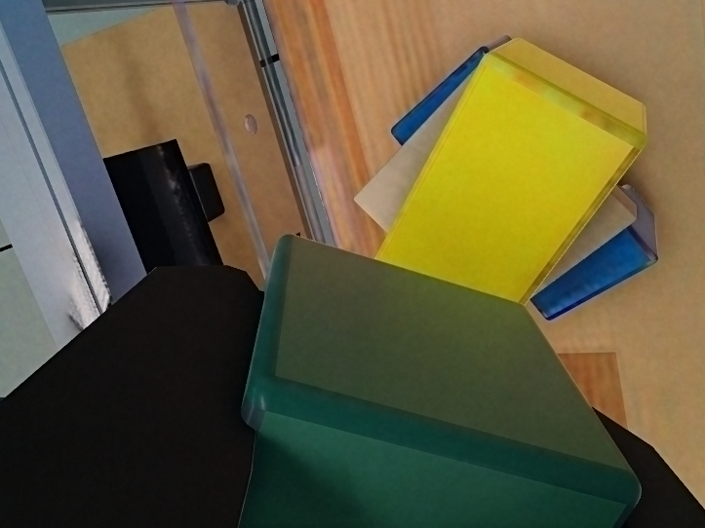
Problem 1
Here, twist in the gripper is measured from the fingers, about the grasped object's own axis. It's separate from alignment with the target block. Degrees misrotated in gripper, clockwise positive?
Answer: -3°
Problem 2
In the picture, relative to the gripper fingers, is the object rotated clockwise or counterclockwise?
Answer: It's rotated counterclockwise.
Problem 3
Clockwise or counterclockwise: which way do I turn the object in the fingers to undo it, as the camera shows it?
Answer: clockwise
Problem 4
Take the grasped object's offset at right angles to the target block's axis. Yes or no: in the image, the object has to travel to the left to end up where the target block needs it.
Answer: No
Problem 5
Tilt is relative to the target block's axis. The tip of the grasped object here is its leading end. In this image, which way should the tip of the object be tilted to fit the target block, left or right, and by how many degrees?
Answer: Right, 25 degrees
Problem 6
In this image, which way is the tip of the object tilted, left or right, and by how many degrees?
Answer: Left, 25 degrees
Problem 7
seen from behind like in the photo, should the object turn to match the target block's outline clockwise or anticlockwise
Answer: clockwise
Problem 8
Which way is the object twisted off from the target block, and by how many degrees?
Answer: Counterclockwise, 6°
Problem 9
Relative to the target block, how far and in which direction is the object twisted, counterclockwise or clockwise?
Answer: It's twisted 6° counterclockwise.
